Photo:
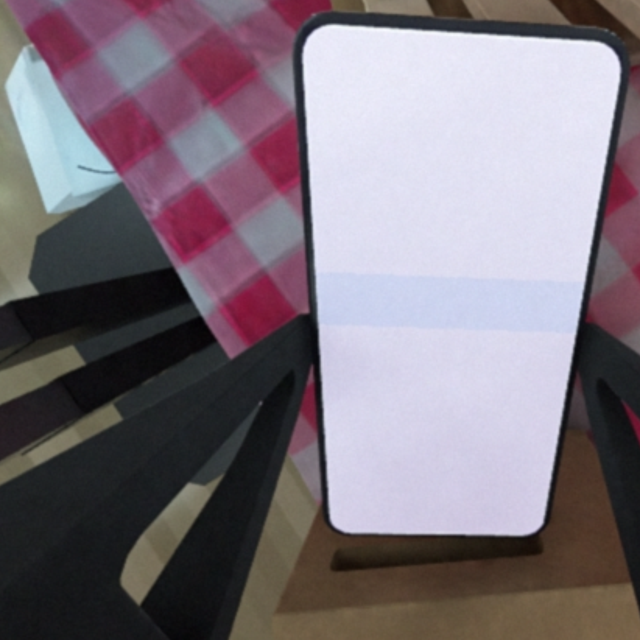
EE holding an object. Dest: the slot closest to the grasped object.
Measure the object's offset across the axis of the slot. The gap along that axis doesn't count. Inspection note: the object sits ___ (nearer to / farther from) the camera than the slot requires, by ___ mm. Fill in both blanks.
Nearer to, 7.3 mm
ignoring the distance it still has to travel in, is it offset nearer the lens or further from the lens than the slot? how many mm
nearer the lens, 7.3 mm
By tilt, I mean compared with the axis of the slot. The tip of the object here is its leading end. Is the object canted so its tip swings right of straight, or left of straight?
Left
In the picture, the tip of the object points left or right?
left
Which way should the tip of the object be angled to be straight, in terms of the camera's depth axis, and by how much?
Toward the camera, 16°
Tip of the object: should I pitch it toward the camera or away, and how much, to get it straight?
Toward, 16°
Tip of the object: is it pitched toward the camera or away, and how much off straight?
Away, 16°
